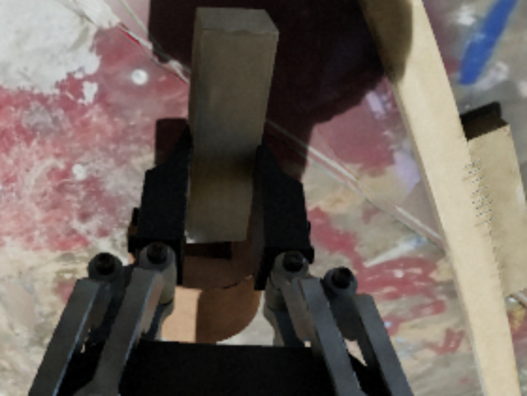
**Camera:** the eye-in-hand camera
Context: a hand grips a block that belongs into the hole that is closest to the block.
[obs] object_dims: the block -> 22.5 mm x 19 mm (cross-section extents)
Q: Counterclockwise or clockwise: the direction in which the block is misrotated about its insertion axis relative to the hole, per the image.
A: counterclockwise
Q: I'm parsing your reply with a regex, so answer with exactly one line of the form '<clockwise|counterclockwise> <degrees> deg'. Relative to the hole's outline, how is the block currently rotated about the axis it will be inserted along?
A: counterclockwise 12 deg
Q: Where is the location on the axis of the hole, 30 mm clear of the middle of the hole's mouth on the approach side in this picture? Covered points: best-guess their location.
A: (202, 175)
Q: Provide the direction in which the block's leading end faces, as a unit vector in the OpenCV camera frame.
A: [-0.13, 0.76, 0.64]
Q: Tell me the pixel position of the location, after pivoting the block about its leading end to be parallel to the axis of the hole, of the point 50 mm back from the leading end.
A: (222, 114)
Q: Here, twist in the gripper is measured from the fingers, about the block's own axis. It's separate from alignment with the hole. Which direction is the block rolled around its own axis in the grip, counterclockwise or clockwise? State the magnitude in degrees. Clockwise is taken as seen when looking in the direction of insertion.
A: Counterclockwise, 9°
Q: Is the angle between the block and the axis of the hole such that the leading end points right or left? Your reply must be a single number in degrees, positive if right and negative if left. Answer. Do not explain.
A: -1
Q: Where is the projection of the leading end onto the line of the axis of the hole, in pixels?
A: (199, 223)
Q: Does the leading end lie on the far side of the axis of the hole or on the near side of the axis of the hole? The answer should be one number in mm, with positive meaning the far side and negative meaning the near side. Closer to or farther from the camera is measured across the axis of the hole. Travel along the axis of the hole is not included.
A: -0.6
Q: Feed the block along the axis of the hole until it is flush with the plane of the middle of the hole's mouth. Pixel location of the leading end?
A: (211, 237)
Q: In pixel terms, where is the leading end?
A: (212, 225)
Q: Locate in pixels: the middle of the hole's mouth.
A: (198, 235)
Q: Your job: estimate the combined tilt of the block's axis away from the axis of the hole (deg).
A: 1°
